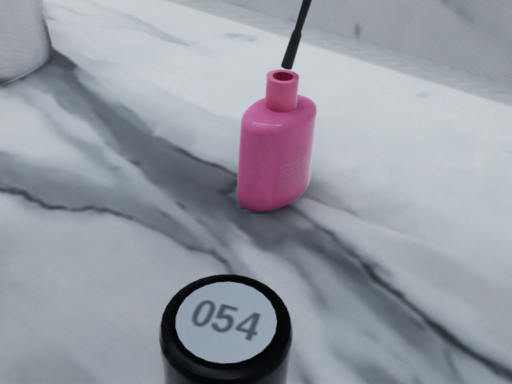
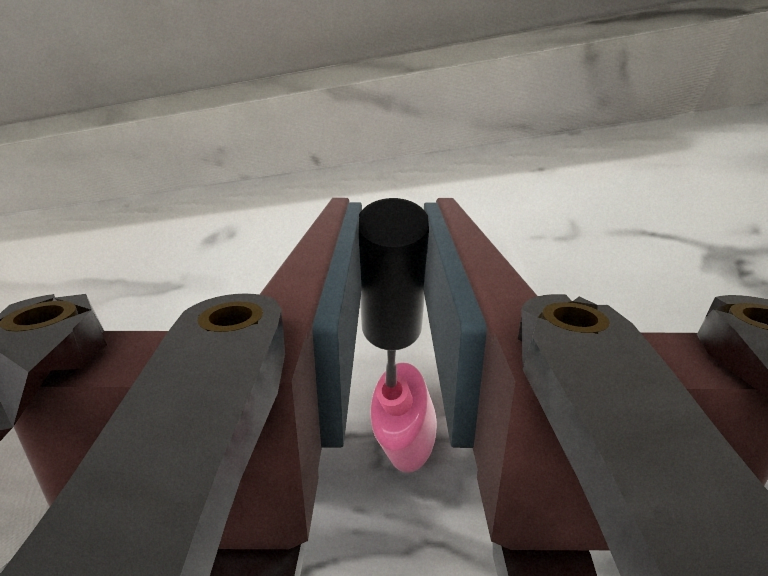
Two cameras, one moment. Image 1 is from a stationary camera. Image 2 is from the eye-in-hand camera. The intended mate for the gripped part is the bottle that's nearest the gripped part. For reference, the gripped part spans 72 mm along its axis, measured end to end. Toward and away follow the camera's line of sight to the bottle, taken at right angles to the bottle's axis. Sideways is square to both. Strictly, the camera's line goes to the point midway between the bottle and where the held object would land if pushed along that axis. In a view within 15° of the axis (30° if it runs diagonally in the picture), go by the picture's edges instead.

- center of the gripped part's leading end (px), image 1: (286, 66)
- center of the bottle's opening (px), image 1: (282, 76)
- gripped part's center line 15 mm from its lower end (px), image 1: (299, 24)
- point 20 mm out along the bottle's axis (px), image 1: (287, 17)
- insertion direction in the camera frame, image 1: [-0.04, 0.80, 0.60]
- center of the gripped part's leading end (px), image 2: (391, 382)
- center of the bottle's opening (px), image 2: (392, 389)
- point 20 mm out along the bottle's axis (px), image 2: (380, 366)
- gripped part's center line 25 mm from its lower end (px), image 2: (391, 341)
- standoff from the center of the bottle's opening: 3 mm
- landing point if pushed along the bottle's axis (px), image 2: (392, 385)
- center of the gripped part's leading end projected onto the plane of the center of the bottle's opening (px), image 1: (285, 75)
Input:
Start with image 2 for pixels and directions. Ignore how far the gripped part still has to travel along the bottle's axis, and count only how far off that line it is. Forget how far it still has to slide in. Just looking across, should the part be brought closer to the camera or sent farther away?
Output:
closer
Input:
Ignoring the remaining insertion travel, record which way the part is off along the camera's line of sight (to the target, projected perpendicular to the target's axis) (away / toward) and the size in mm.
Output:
Away, 1 mm
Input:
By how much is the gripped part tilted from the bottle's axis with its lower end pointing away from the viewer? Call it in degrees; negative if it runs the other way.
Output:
-2
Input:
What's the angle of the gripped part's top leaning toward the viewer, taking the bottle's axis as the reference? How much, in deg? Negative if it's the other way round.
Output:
-2
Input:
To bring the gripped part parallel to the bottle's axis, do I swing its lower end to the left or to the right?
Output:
right
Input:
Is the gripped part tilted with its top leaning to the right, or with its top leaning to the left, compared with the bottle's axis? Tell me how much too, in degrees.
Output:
12° right
